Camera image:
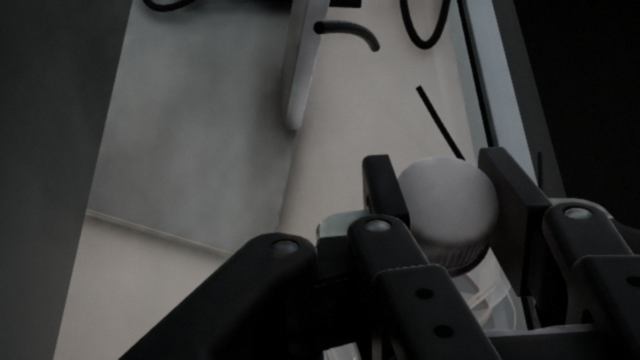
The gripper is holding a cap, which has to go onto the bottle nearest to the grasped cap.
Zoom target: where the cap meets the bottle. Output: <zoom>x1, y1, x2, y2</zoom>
<zoom>290, 100, 550, 360</zoom>
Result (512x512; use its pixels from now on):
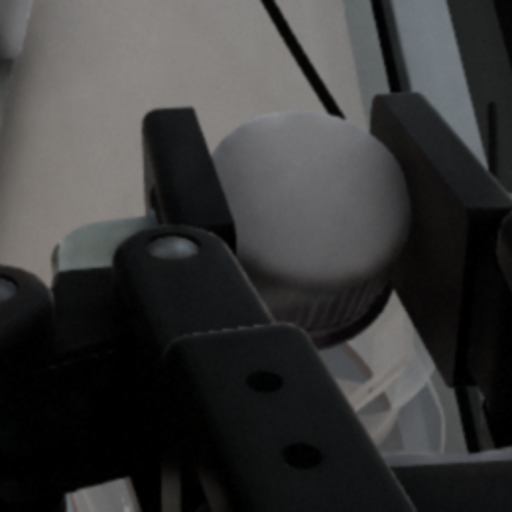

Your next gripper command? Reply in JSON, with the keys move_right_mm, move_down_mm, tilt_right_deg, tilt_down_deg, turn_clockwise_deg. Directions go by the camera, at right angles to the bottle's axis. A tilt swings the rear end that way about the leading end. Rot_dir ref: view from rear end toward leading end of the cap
{"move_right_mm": 8.3, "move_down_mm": 5.6, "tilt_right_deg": 7, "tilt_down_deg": 3, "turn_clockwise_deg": 0}
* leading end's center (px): x=288, y=257
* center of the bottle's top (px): x=340, y=318
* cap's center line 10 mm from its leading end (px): x=299, y=219
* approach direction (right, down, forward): [-0.11, 0.49, 0.87]
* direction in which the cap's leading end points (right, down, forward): [0.01, 0.54, 0.84]
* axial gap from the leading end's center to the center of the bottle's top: 6.6 mm
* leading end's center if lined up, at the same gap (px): x=355, y=299
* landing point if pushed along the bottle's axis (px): x=276, y=277
